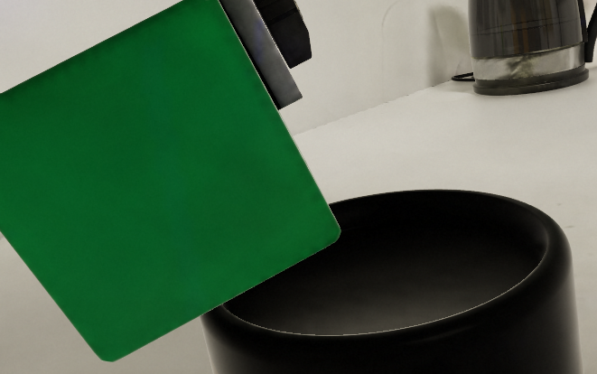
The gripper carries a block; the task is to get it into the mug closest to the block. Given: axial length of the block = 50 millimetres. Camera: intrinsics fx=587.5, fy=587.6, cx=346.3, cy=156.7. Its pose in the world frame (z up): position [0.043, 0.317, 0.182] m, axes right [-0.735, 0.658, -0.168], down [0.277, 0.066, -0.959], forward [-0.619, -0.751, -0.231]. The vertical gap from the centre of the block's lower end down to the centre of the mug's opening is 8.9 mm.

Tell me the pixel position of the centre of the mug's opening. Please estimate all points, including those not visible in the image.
[377, 245]
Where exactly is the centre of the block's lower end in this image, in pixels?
[226, 249]
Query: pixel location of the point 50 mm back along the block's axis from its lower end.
[98, 46]
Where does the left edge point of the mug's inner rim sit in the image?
[215, 280]
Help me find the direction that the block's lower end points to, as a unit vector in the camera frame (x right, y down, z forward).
[0.43, 0.84, 0.32]
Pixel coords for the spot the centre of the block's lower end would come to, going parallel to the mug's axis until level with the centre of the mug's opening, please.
[234, 286]
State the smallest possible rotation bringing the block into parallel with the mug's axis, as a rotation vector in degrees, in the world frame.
[-6, -16, 0]
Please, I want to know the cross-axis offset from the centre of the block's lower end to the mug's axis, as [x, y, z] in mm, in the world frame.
[-31.7, 14.3, 0.0]
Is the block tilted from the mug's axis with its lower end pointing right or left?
right
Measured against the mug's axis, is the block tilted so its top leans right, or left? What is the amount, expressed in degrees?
left, 16.7 degrees
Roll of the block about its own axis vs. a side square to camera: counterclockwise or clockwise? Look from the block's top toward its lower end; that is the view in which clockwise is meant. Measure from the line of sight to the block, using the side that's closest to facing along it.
clockwise
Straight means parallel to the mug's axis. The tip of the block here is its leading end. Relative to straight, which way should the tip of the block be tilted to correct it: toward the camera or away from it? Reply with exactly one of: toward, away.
toward
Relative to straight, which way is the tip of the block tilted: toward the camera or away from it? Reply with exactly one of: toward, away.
away
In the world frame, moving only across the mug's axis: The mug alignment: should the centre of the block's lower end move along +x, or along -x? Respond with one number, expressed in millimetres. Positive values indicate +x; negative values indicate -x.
-31.7
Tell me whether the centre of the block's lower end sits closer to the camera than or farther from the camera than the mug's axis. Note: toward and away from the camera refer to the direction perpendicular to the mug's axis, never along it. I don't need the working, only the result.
closer
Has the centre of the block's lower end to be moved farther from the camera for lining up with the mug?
yes
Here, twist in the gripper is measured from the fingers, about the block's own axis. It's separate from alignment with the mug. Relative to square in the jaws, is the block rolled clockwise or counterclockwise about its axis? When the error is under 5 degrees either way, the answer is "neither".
neither
